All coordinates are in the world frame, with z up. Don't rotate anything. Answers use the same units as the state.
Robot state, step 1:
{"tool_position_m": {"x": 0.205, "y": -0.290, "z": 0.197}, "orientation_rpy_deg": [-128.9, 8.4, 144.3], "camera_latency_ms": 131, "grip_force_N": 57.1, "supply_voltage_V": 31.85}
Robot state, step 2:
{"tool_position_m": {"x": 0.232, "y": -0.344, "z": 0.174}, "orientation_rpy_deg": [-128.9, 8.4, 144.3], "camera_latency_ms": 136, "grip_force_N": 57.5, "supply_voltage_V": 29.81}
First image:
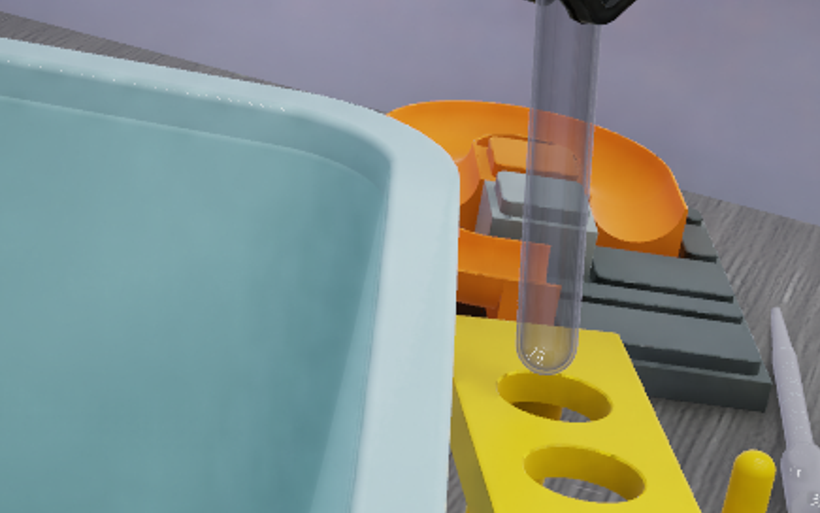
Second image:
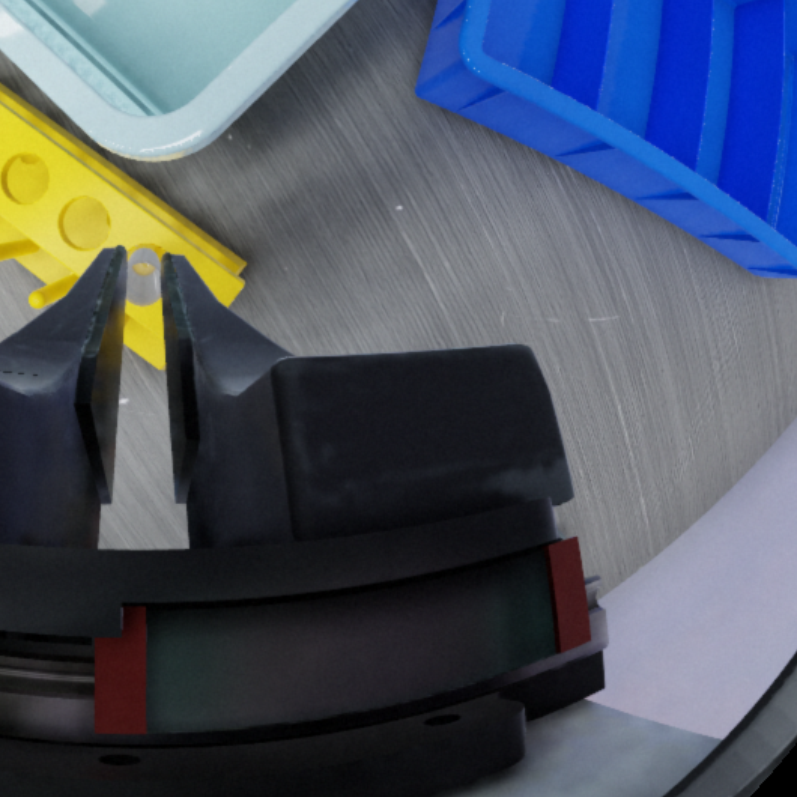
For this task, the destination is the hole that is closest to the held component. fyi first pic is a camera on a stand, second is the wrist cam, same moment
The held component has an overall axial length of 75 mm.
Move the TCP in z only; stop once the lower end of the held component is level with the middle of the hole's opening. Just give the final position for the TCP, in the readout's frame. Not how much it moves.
{"x": 0.232, "y": -0.344, "z": 0.169}
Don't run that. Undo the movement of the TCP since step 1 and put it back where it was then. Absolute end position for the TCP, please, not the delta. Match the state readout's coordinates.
{"x": 0.205, "y": -0.290, "z": 0.197}
